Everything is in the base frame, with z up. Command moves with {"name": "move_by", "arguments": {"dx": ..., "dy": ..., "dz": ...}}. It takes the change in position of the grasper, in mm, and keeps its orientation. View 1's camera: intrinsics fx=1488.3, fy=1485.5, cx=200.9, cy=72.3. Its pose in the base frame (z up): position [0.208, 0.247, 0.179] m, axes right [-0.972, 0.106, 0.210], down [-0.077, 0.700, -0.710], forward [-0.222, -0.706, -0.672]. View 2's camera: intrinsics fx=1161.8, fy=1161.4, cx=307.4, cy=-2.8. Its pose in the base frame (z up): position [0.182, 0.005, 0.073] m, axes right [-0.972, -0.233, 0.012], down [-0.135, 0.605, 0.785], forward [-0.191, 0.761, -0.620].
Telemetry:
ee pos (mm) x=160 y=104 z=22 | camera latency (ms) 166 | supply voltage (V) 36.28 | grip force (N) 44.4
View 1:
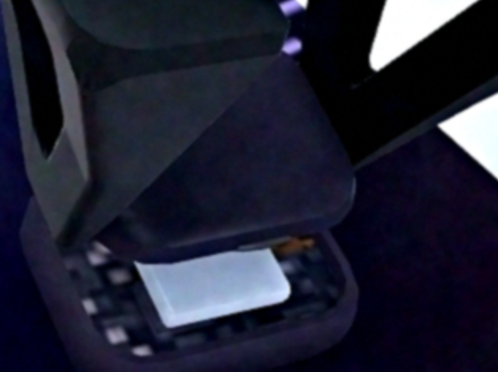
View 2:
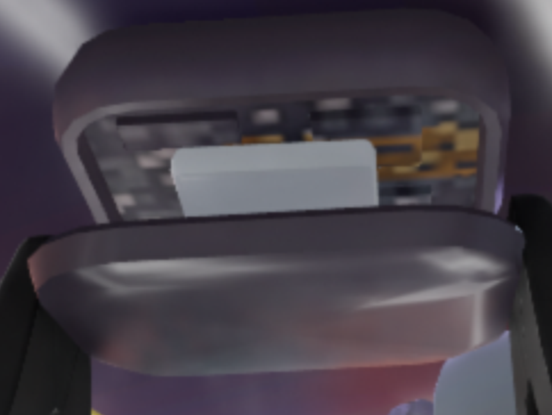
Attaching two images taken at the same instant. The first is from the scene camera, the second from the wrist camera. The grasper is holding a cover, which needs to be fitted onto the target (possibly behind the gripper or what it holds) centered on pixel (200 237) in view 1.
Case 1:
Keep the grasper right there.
{"name": "move_by", "arguments": {"dx": 0, "dy": 0, "dz": 0}}
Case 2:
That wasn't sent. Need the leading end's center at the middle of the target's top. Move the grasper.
{"name": "move_by", "arguments": {"dx": -2, "dy": 9, "dz": -10}}
